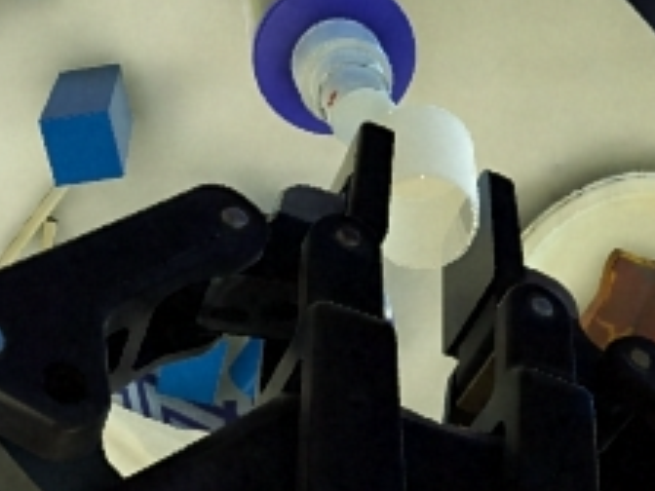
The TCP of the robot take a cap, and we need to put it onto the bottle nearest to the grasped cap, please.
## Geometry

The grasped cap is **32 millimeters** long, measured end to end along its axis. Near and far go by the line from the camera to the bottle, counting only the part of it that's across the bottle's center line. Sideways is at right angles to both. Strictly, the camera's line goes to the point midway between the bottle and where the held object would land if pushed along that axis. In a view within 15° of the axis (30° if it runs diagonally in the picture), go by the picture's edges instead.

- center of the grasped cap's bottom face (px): (418, 154)
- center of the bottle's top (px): (364, 119)
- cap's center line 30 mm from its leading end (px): (423, 220)
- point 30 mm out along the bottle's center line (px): (386, 167)
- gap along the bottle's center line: 33 mm
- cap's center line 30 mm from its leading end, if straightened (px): (452, 214)
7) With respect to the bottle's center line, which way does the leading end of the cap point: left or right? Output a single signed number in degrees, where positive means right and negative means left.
10
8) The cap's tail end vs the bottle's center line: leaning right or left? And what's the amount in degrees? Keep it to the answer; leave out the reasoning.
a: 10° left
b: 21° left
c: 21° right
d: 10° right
a
